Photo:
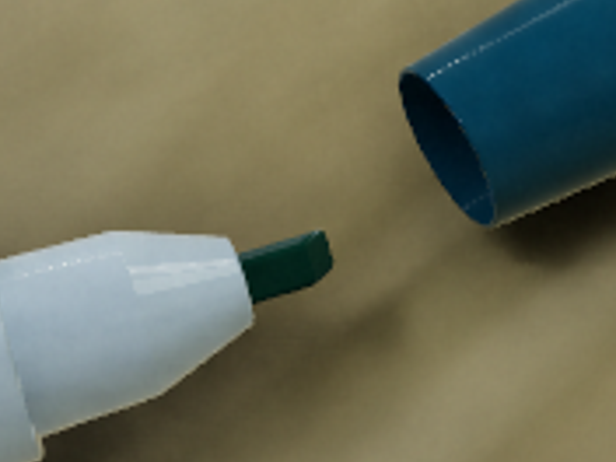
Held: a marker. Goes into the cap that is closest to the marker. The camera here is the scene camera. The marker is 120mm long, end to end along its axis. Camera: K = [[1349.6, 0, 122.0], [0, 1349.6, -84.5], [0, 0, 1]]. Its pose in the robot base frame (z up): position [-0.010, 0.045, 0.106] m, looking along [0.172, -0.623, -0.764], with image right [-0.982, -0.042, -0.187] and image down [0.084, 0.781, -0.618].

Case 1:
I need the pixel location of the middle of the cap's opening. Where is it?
[445, 148]
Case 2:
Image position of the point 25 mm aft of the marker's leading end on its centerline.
[9, 347]
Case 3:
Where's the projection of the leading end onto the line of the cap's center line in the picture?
[311, 217]
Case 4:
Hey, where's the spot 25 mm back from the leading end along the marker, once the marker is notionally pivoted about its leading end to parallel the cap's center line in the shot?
[31, 408]
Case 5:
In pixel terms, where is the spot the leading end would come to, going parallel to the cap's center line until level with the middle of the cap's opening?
[470, 178]
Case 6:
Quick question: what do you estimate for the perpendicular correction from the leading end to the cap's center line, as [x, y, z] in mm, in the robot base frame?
[1.6, -3.1, -0.8]
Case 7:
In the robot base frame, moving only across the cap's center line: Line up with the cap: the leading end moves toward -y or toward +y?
-y
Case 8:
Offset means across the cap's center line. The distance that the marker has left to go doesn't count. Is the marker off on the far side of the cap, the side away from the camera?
No
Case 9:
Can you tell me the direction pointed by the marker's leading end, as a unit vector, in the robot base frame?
[-0.95, -0.31, -0.10]
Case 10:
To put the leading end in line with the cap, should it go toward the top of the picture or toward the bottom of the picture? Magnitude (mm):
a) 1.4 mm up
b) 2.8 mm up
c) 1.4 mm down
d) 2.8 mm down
b
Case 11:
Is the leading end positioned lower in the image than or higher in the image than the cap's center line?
Lower
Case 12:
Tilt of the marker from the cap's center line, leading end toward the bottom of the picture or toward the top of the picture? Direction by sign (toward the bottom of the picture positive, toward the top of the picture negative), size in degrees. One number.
10
